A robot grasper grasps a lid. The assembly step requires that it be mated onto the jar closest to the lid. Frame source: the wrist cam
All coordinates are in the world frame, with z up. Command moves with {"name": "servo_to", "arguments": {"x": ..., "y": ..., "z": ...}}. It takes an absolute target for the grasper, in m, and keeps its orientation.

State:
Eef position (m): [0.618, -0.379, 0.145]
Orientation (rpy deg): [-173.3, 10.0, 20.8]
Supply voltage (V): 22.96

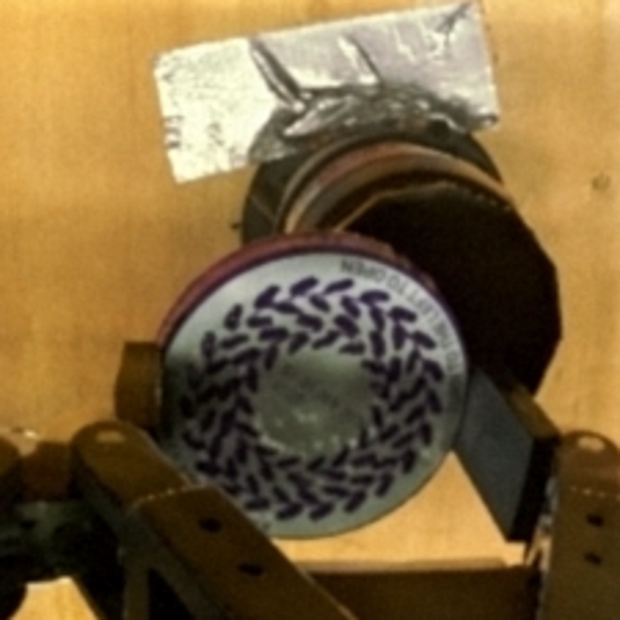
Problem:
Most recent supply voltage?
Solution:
22.96 V
